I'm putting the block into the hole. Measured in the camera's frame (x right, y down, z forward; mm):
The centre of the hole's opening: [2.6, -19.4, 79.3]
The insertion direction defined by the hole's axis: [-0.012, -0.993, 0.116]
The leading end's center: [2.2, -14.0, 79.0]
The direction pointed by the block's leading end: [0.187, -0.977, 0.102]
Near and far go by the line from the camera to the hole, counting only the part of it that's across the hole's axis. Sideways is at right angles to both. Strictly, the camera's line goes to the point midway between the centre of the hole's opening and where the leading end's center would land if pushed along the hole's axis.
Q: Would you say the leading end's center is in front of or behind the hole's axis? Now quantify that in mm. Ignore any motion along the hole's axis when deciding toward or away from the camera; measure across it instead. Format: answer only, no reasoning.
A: 0.3 mm behind
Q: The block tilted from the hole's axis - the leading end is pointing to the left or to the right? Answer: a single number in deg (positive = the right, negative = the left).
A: 12
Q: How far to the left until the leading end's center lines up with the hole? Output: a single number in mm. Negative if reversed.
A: -0.5
